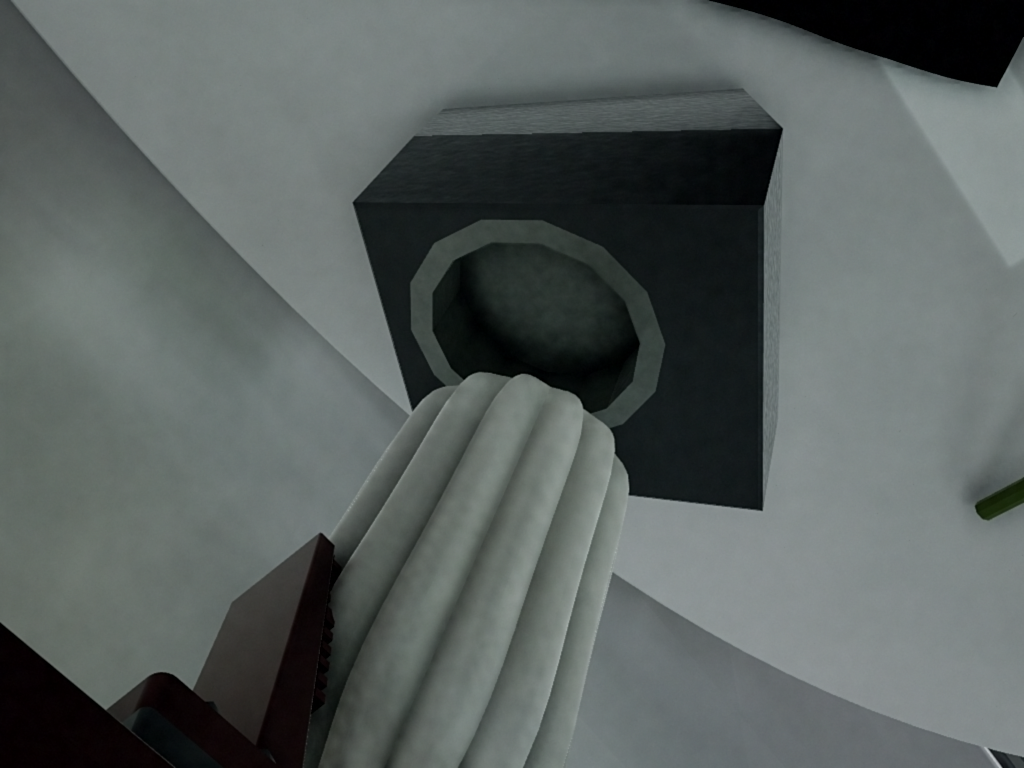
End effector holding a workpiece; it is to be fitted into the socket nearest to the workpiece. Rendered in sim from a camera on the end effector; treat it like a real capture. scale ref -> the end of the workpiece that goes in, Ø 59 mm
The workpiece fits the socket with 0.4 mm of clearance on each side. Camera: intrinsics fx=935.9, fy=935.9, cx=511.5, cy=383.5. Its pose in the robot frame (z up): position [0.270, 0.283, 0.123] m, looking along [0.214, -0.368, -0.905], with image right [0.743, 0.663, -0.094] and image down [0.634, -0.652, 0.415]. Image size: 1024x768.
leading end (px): (523, 447)
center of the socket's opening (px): (532, 336)
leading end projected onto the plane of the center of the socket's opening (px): (560, 367)

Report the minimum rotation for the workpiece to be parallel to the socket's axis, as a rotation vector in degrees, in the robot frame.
[5, 1, 0]

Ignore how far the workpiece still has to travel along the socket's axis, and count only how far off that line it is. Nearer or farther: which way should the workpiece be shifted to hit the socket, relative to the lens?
Nearer

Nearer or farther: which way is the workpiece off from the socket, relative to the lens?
Farther

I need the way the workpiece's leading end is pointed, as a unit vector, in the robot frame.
[0.02, 0.26, -0.97]

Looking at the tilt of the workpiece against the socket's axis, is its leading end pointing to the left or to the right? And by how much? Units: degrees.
1° left

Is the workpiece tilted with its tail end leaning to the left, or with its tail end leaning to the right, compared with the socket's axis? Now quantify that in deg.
1° right

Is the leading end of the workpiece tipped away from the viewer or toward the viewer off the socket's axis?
away

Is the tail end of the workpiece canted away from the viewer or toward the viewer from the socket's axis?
toward

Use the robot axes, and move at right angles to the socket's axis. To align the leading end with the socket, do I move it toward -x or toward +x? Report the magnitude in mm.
12.0 mm -x

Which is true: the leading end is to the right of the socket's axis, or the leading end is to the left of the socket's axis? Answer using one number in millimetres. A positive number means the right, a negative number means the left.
+10.8

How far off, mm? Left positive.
-10.8 mm
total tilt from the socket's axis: 5°
